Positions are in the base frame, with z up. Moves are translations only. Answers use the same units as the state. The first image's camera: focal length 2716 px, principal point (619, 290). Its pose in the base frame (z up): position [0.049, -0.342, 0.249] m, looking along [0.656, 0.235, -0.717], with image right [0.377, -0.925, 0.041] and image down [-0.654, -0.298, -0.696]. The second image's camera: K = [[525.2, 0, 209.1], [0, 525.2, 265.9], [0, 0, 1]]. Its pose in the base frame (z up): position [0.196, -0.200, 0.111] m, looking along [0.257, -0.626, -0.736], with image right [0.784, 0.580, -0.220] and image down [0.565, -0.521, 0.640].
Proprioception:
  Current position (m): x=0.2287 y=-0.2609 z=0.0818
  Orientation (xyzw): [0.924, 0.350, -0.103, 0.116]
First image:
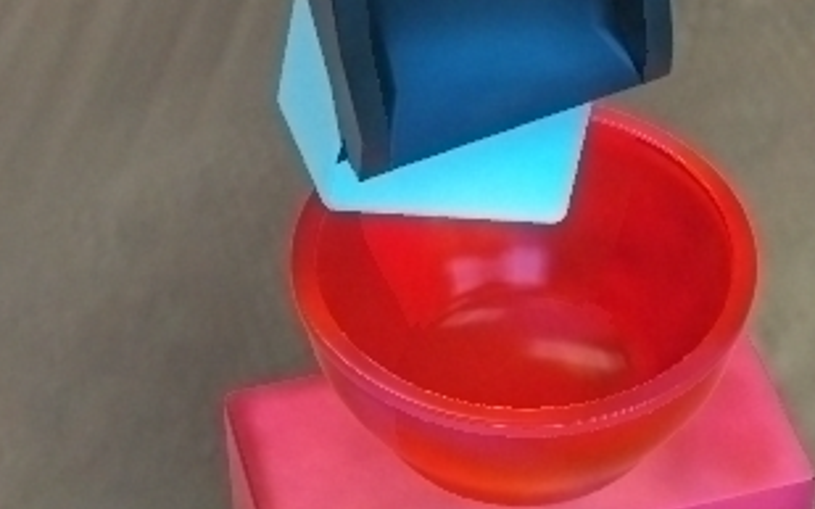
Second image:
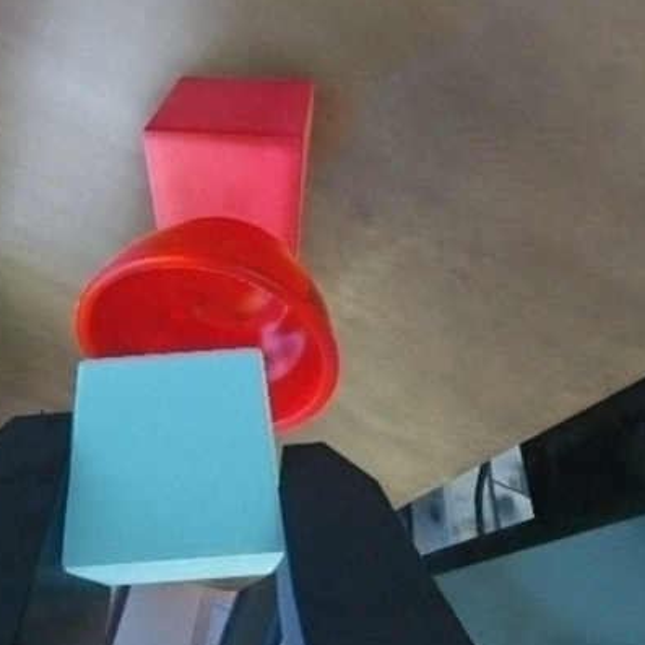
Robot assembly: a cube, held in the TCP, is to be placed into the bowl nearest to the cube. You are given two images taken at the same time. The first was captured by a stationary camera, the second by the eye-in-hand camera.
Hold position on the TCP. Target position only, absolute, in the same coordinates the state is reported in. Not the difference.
x=0.2287 y=-0.2609 z=0.0818

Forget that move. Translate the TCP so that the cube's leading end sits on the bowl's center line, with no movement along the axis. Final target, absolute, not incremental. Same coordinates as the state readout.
x=0.2352 y=-0.2697 z=0.0818
